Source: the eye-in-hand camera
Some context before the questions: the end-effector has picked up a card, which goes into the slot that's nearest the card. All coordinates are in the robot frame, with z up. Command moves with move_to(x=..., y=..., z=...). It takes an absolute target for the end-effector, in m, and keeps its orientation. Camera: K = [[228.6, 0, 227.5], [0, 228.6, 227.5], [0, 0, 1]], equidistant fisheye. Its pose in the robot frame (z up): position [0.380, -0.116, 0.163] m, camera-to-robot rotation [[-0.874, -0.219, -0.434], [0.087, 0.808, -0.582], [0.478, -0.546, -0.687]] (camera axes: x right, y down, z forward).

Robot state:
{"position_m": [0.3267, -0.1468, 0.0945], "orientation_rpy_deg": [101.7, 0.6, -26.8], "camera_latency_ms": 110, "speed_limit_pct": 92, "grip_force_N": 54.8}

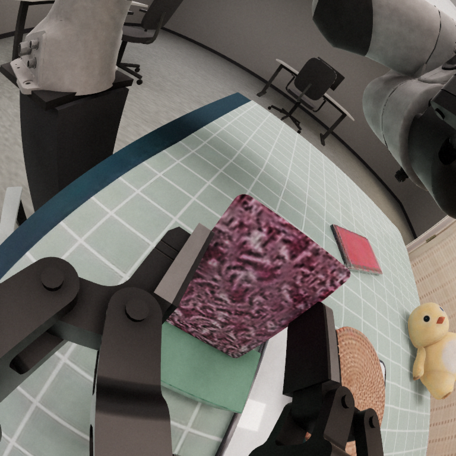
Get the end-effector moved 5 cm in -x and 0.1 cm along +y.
move_to(x=0.2767, y=-0.1458, z=0.0945)
